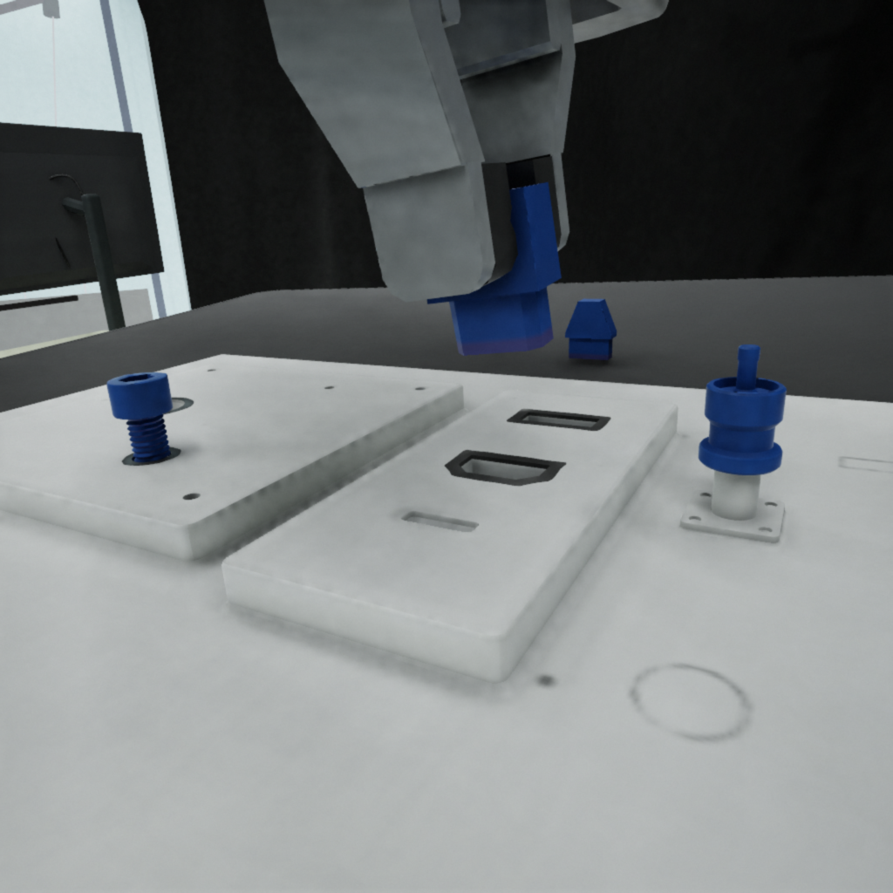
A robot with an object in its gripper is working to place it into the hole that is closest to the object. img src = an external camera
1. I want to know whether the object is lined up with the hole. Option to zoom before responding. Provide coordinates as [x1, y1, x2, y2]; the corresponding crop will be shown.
[360, 210, 710, 560]
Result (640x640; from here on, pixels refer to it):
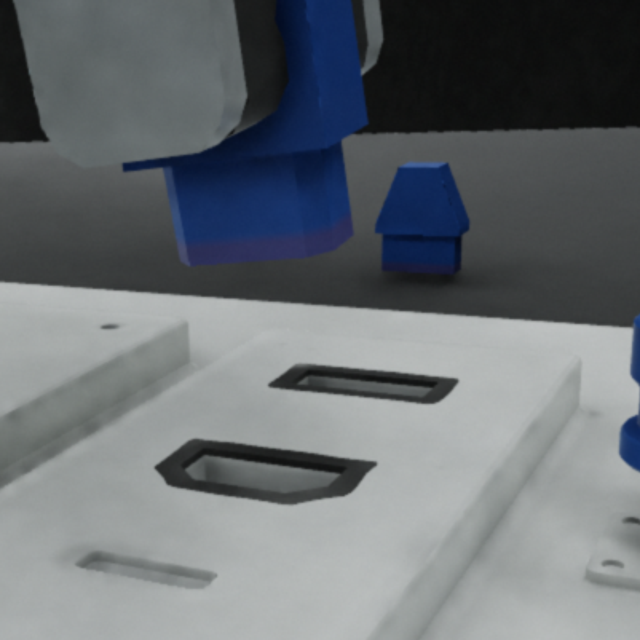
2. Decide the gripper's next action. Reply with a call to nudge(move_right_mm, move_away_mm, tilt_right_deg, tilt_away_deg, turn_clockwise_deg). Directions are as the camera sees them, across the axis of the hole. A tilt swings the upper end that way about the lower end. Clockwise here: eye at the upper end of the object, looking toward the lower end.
nudge(-1.1, 9.3, 8, 2, 0)
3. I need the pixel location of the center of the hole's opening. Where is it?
[256, 471]
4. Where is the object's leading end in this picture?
[262, 251]
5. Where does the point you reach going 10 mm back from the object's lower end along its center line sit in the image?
[246, 152]
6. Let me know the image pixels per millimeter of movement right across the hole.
8.7
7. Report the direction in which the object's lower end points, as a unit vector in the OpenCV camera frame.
[0.19, 0.92, 0.34]
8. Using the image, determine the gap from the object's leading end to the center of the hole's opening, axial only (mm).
27.2 mm
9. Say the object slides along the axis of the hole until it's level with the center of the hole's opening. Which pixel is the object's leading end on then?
[267, 501]
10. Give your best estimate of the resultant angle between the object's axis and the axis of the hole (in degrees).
8°
